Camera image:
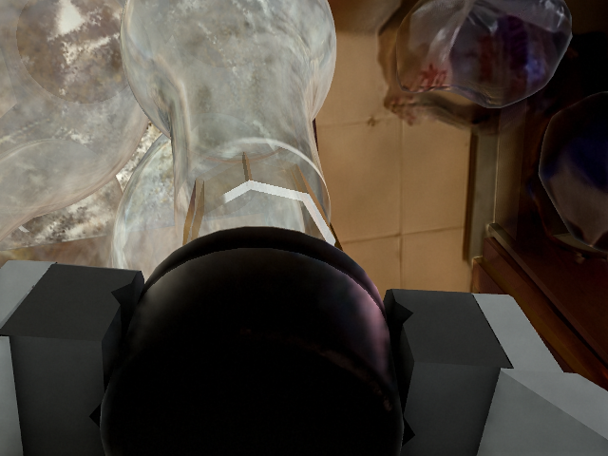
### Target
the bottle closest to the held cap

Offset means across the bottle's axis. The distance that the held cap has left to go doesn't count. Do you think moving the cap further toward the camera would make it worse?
Yes
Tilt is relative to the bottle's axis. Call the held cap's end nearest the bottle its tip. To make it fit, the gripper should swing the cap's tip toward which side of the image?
Left
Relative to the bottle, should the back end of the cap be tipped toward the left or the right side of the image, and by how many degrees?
Toward the right side, 9 degrees
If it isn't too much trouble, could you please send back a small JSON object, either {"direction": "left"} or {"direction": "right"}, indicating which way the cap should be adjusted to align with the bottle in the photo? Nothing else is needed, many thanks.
{"direction": "right"}
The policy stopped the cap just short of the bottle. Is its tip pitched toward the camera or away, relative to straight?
Its tip is pitched toward the camera.
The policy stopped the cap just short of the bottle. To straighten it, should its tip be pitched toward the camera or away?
Its tip should be pitched away from the camera.
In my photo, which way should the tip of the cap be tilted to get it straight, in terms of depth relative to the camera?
Away from the camera
